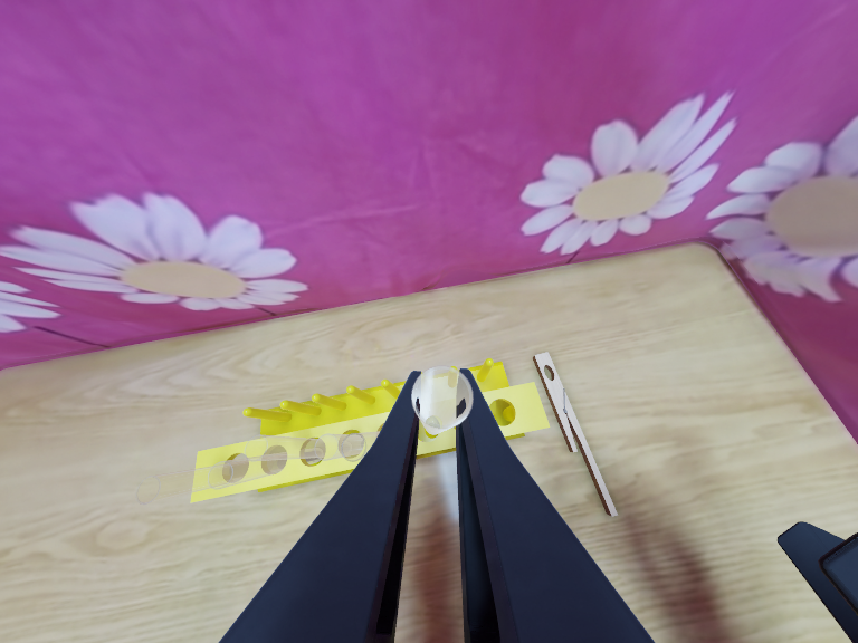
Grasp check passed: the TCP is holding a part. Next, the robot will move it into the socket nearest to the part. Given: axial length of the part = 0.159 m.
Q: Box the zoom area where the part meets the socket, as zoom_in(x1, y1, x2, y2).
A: zoom_in(370, 350, 490, 470)
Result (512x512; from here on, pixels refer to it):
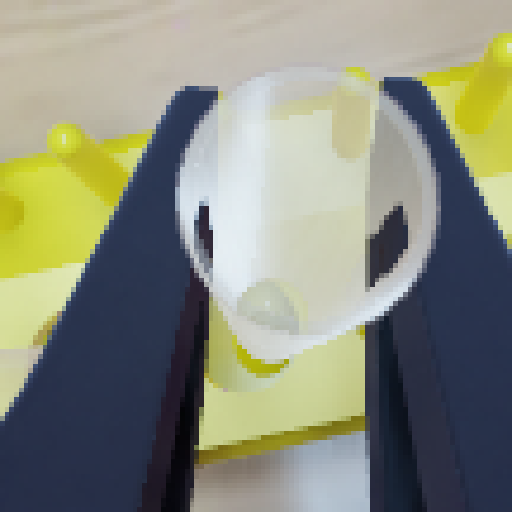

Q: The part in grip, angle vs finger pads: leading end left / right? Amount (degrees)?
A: 0°

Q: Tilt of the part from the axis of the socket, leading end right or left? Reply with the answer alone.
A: Left

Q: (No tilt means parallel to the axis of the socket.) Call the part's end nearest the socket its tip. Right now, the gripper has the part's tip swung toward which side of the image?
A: Left

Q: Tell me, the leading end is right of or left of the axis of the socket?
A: Right

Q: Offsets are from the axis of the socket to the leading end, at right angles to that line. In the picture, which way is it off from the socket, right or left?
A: right

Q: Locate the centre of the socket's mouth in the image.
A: [242, 331]

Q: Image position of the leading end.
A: [271, 321]

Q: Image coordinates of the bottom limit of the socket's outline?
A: [242, 393]

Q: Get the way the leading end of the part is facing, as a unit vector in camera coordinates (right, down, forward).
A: [0.00, 0.39, 0.92]

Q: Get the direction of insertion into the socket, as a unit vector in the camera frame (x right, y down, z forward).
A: [0.06, 0.40, 0.92]

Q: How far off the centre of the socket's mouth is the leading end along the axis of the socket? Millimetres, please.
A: Can't tell exactly when looking along the axis: about 7 to 32 mm. A look from the side would help.

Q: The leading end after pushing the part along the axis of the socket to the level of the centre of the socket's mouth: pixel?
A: [276, 326]
